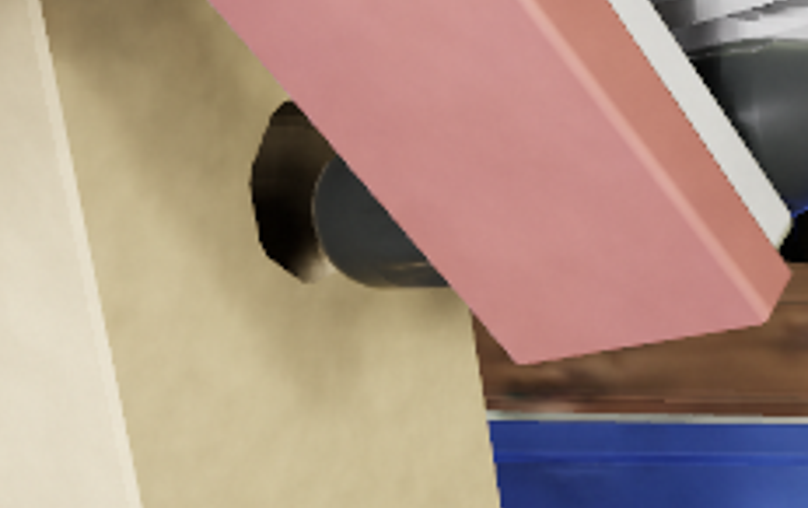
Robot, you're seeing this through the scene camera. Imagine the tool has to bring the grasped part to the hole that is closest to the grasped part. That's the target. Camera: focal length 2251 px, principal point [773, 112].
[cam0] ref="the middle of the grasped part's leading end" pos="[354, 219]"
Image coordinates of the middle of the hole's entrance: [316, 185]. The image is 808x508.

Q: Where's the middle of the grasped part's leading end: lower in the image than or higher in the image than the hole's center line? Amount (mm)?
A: Lower, 2 mm
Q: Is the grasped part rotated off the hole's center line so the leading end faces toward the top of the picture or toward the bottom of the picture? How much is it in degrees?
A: Down, 11 degrees
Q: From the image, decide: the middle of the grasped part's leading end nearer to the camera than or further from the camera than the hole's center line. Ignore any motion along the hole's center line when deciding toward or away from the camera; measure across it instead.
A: Further
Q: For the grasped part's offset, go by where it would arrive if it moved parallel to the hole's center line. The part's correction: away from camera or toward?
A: Toward the camera.
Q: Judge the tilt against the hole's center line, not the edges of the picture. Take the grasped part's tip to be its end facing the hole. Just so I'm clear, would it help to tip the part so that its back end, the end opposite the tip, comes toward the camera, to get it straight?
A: No
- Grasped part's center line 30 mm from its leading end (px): [704, 142]
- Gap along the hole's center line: 2 mm
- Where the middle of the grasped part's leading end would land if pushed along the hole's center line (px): [330, 217]
